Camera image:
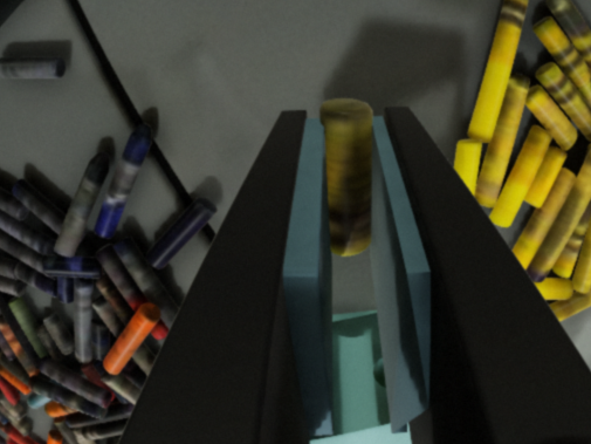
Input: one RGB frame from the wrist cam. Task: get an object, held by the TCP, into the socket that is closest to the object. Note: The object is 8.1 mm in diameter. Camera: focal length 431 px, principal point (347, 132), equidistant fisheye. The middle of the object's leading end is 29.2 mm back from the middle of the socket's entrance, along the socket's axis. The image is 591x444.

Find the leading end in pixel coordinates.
(349, 247)

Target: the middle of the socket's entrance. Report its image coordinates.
(395, 371)

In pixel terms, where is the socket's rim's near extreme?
(396, 389)

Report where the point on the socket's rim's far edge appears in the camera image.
(395, 353)

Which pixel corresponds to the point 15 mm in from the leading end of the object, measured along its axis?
(348, 174)

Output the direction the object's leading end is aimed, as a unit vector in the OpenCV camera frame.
[0.01, 0.92, 0.38]

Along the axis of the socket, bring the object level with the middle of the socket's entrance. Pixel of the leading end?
(355, 346)

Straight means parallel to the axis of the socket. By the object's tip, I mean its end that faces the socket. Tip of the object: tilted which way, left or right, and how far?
2° to the left

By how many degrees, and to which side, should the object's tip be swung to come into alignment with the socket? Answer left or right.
2 degrees, right

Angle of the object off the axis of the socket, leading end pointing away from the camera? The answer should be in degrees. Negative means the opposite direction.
-1

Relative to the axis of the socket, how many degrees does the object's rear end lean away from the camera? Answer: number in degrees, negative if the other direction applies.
1

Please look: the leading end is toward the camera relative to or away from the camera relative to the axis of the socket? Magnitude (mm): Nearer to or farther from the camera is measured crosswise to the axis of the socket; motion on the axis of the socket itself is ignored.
7.3 mm away

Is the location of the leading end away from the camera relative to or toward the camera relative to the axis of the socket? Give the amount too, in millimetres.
7.3 mm away
